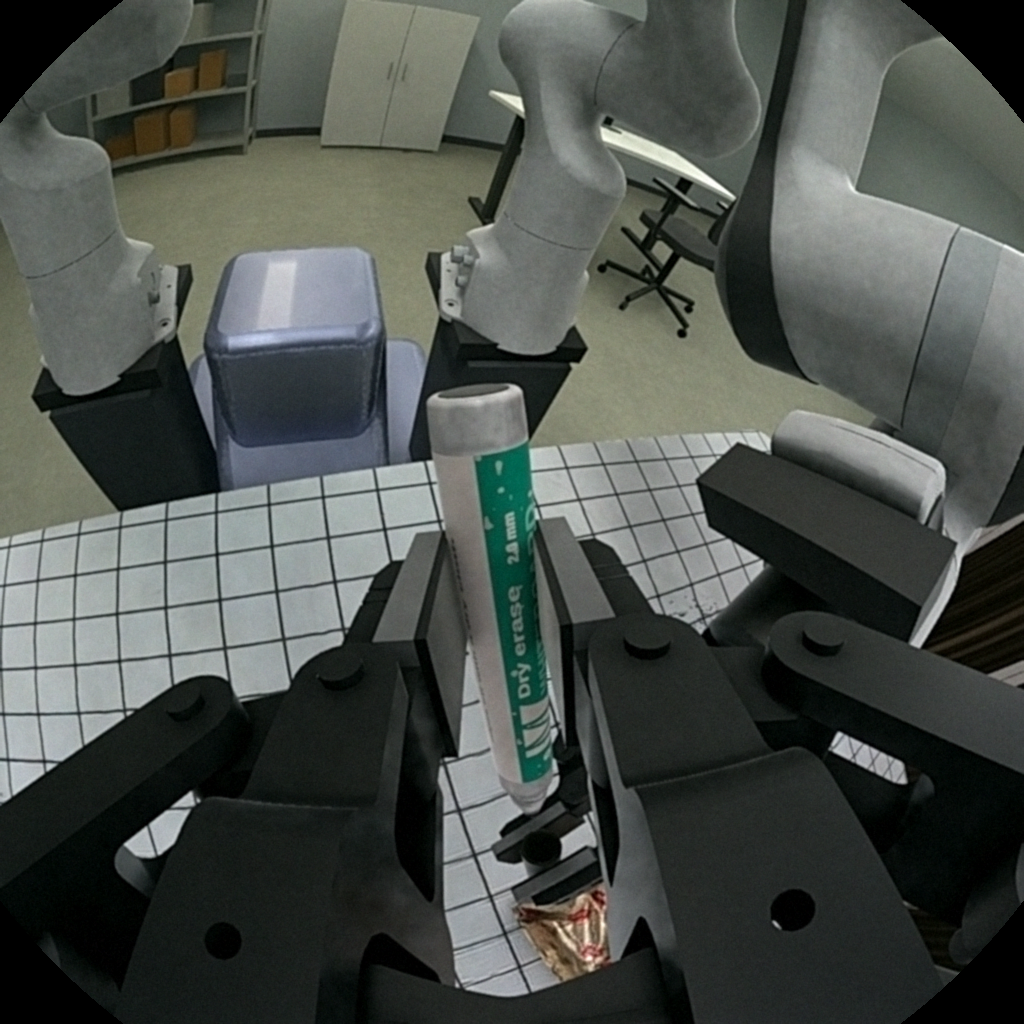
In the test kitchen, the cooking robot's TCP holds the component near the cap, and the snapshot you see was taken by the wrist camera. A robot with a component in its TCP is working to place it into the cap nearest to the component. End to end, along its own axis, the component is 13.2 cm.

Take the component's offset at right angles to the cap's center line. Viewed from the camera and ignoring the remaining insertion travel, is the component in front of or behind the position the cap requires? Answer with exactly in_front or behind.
behind
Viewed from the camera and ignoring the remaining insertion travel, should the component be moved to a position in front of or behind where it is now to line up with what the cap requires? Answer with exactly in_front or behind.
in_front
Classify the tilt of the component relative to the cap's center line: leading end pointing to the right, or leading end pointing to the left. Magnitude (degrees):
Right, 1 degree
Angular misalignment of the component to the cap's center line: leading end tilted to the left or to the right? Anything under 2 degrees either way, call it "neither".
neither
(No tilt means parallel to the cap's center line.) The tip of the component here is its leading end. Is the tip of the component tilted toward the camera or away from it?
toward
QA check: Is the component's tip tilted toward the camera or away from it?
The tip is tilted 2° toward the camera.
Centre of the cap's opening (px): [541, 846]
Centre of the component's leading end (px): [532, 816]
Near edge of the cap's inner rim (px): [542, 861]
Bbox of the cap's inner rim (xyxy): [523, 832, 558, 861]
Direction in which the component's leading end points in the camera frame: [0.10, 0.90, 0.41]
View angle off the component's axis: 26 degrees
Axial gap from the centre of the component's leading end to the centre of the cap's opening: 26.7 mm
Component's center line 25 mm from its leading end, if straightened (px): [528, 782]
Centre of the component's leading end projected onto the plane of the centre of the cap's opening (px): [534, 842]
